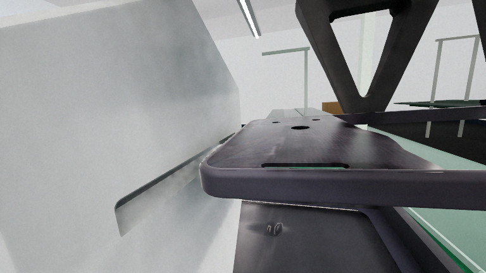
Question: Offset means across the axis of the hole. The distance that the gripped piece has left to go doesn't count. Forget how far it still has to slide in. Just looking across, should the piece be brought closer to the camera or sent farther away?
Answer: closer
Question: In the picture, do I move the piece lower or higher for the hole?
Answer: Move it lower in the picture.
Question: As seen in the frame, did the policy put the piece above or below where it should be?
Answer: Above
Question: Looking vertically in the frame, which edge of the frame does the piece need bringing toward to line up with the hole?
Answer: The bottom edge
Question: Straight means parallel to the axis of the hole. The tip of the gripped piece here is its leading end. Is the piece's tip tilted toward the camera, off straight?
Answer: Yes.
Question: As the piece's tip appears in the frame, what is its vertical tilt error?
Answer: Tip tilted down
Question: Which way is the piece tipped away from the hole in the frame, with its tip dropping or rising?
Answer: dropping
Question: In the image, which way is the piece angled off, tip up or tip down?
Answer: Tip down
